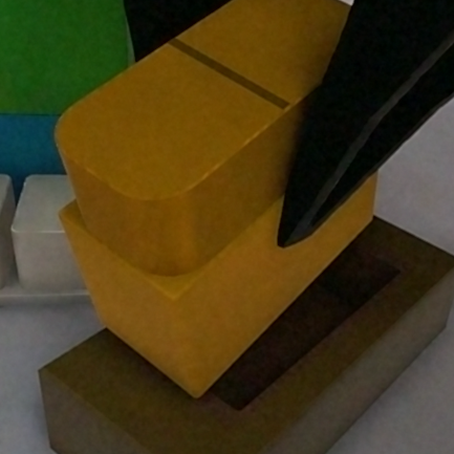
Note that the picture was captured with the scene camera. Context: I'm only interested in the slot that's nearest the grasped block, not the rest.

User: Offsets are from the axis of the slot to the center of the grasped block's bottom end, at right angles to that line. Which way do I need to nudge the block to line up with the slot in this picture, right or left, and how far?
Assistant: Right, 8.8 mm
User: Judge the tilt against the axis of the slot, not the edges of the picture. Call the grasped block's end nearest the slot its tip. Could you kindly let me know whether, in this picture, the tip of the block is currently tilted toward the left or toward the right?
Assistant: The tip is tilted toward the right.
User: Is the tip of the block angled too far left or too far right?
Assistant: Too far right
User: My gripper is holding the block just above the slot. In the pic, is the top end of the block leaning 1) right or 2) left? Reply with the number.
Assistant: 2
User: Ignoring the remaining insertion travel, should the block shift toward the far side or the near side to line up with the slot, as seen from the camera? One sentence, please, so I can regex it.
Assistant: It should shift toward the far side.
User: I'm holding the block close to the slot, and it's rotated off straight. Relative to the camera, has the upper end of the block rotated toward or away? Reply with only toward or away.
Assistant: toward
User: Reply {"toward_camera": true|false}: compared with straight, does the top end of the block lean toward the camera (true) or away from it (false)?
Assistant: {"toward_camera": true}
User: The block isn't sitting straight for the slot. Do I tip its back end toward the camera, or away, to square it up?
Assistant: Away
